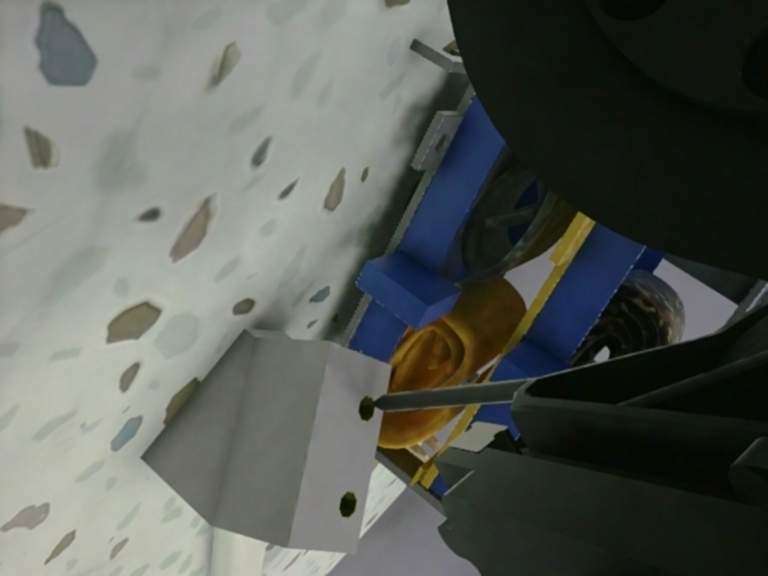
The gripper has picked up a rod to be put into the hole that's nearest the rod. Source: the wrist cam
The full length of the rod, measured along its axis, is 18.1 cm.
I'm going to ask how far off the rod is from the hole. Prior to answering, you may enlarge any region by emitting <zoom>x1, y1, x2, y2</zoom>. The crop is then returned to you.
<zoom>330, 360, 440, 470</zoom>
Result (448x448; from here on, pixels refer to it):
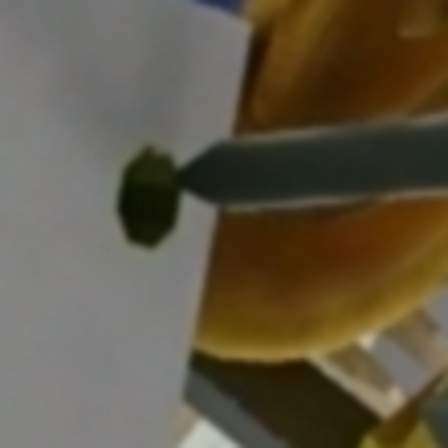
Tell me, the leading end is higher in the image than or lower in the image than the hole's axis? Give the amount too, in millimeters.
2 mm higher
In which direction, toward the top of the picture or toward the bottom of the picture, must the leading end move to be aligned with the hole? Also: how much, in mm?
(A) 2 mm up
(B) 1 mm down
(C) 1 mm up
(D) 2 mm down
D
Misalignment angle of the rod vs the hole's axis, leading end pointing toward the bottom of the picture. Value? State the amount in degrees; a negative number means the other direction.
7
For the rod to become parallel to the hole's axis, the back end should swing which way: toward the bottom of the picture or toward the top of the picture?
down
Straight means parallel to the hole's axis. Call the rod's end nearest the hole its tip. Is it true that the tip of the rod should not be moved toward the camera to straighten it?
No
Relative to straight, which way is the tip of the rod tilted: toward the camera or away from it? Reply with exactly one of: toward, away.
away
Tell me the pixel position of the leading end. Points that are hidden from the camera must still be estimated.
[181, 178]
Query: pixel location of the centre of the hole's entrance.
[150, 198]
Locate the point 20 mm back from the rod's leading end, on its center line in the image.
[313, 166]
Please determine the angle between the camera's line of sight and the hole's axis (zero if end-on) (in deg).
50
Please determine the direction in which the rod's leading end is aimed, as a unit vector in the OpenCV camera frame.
[-0.58, 0.17, 0.79]
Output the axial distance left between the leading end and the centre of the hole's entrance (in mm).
4
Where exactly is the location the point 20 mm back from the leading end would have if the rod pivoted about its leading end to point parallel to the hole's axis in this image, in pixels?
[355, 198]
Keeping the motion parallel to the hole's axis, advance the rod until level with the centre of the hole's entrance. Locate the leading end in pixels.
[150, 175]
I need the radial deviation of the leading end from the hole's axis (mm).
2
